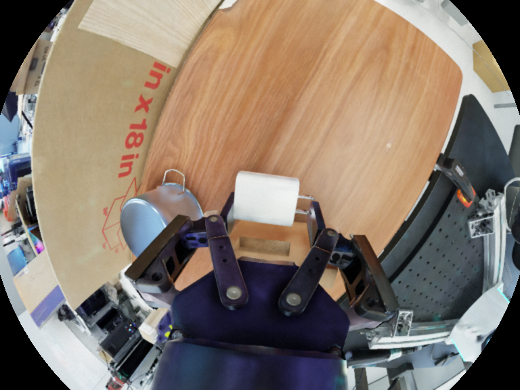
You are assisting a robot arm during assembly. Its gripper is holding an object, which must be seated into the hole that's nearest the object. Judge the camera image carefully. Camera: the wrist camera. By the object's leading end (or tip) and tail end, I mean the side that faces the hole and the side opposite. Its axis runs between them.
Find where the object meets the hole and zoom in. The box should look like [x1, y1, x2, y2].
[180, 140, 330, 290]
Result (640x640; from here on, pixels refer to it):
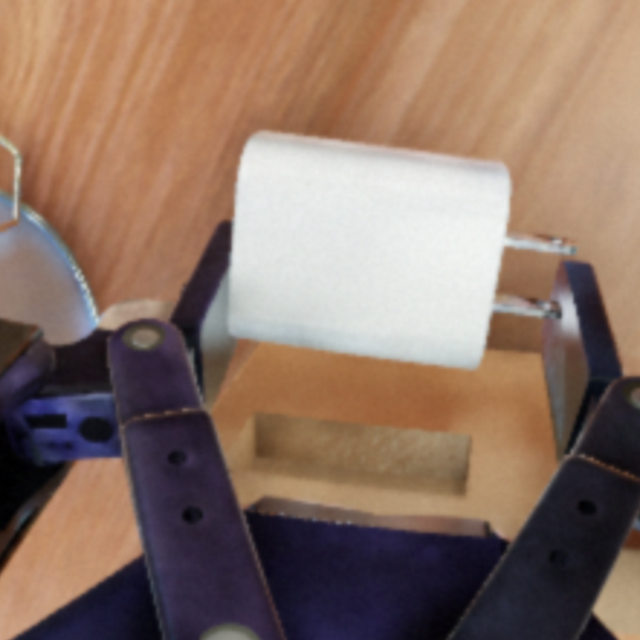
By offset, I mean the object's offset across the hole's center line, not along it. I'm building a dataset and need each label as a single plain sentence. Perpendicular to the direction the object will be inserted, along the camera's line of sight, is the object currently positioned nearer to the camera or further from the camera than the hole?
It is positioned further from the camera.
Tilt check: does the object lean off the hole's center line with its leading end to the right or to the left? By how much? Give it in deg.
left, 5 degrees
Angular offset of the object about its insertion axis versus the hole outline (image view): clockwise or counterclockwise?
counterclockwise
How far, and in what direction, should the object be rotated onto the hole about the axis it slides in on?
6 degrees clockwise
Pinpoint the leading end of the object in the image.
(354,344)
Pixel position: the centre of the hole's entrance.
(351,451)
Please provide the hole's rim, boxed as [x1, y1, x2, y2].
[218, 411, 472, 497]
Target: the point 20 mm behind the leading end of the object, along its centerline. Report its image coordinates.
(366,247)
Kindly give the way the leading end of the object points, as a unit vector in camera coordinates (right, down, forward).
[-0.11, 0.96, 0.27]
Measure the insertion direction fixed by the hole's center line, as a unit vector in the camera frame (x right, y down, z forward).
[-0.02, 0.96, 0.26]
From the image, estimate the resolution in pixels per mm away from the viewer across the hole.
2.5
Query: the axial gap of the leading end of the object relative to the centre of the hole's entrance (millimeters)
23.4 mm
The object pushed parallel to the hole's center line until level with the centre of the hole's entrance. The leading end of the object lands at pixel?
(350,447)
